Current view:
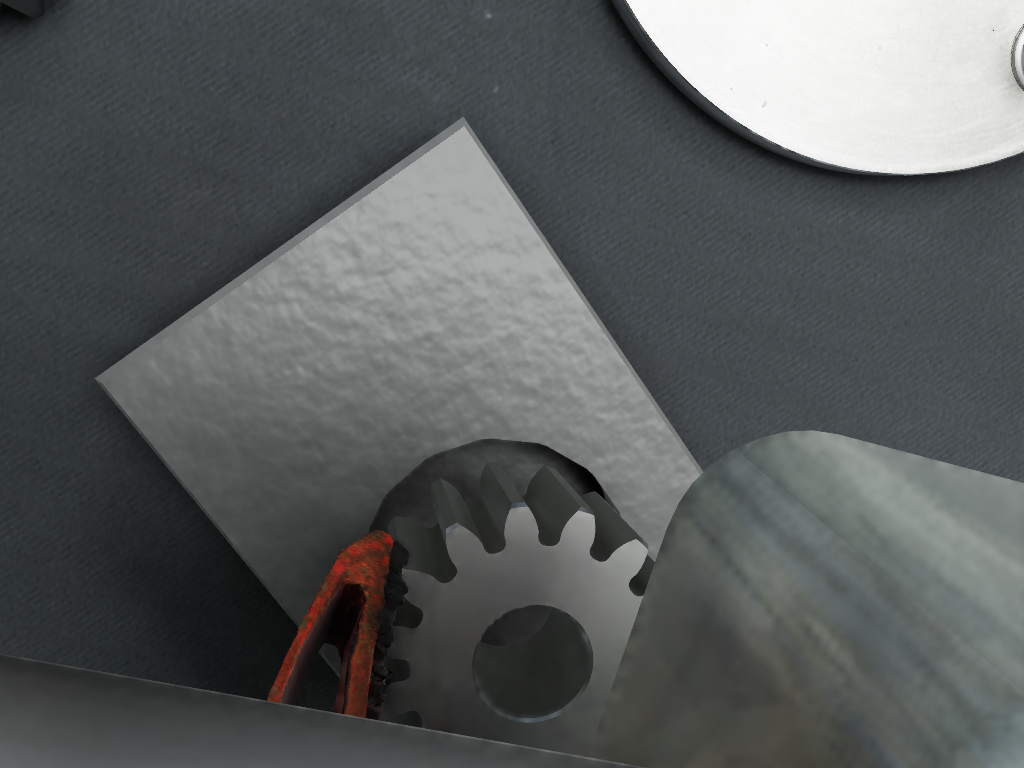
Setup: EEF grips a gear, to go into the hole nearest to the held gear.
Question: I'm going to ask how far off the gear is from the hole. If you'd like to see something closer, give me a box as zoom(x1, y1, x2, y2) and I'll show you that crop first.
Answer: zoom(240, 288, 720, 768)
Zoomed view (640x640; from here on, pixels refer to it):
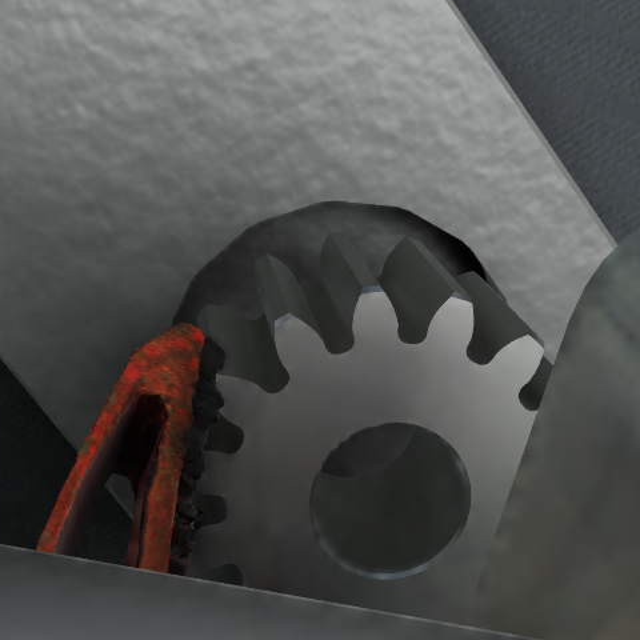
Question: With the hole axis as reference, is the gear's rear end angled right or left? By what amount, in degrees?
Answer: right, 2.5°
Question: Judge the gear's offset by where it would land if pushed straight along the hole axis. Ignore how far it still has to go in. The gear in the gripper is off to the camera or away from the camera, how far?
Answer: To the camera, 3.0 mm.
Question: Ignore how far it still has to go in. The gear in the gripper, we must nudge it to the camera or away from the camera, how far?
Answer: Away from the camera, 3.0 mm.
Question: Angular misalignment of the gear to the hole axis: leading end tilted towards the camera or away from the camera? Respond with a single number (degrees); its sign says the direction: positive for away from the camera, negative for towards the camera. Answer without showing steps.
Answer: 1.9
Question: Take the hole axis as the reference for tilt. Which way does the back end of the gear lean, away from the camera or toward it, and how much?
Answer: Toward the camera, 1.9 degrees.
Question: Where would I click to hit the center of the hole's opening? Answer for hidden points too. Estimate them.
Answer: (342, 376)
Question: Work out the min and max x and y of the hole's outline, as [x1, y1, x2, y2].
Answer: [162, 203, 517, 545]
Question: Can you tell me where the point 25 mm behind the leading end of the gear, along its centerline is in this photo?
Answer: (390, 500)
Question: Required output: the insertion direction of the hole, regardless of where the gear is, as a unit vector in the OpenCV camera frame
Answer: [-0.12, -0.18, 0.98]
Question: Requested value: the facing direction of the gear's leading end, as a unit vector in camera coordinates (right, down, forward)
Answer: [-0.15, -0.14, 0.98]
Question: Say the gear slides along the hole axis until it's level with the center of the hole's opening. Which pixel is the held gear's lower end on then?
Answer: (335, 355)
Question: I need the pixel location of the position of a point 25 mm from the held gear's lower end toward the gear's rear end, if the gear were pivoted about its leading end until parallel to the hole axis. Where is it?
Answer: (381, 511)
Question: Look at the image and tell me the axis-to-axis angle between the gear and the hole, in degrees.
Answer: 3.1°
